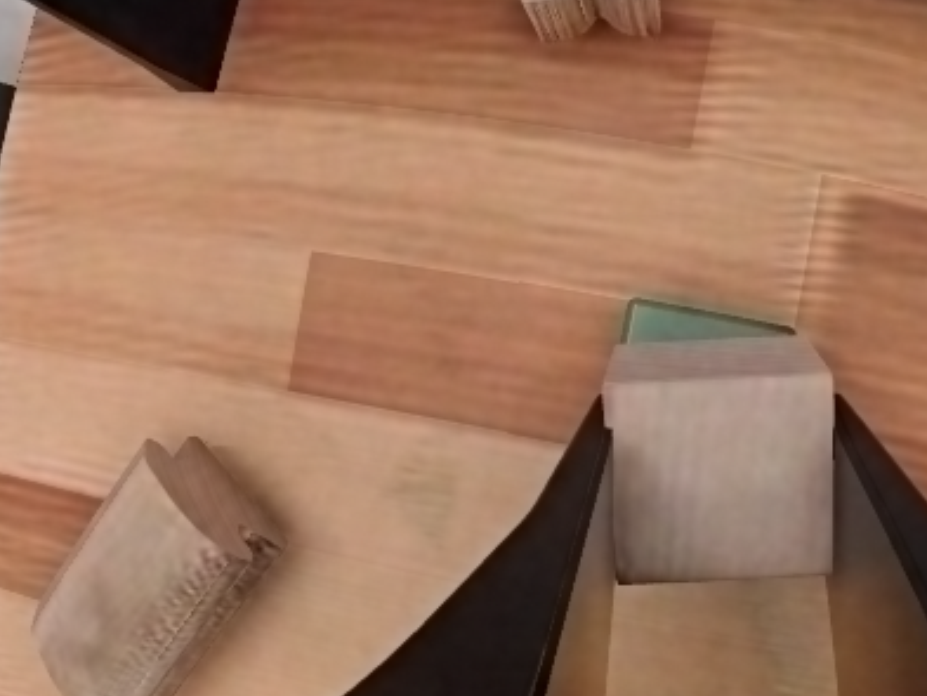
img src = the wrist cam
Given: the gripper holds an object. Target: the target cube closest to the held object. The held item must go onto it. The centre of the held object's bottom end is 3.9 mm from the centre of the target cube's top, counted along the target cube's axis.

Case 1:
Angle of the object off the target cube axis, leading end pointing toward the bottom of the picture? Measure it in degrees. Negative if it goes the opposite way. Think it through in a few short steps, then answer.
Leading end at (713, 428)
20 mm back along its center line: (719, 466)
If it were straight, that would be at (715, 436)
The difference has a component of 30.1 px toward the bottom of the picture
At about 7.14 px/mm, that's 30.1 / 7.14 = 4.2 mm
Its rear end leans asin(4.2 / 20) = 12° that way, so its leading end points toward the top of the picture
=> -12

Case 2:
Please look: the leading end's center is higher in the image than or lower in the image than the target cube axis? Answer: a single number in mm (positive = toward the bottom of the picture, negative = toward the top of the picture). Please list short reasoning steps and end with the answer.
Leading end at (713, 428), target cube at (697, 400)
Gap along the axis ≈ 3.9 mm
Pushed straight on, it lands at (713, 427)
Its miss has a component of 26.8 px toward the bottom of the picture
Scale that way ≈ 6.12 px/mm
Offset = 26.8 / 6.12 = 4.4 mm
=> 4.4

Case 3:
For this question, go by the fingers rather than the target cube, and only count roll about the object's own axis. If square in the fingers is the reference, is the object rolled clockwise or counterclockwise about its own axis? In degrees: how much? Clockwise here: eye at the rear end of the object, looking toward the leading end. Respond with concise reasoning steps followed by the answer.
Across its leading end, its midline runs from (620, 432) to (806, 424)
Square in the fingers, that would run from (620, 429) to (806, 428)
So it's rolled about 2° counterclockwise
=> Counterclockwise, 2 deg

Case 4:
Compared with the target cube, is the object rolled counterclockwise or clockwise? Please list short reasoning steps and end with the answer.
Across its leading end, its midline runs from (620, 432) to (806, 424)
Matched to the target cube, that would run from (621, 411) to (803, 445)
So it's rolled about 13° counterclockwise
=> Counterclockwise
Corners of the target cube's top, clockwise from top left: (628, 294), (799, 327), (765, 505), (595, 472)
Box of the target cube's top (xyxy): [595, 294, 799, 505]
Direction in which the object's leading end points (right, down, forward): [0.04, -0.31, 0.95]
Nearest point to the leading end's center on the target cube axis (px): (697, 400)
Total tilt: 12 deg
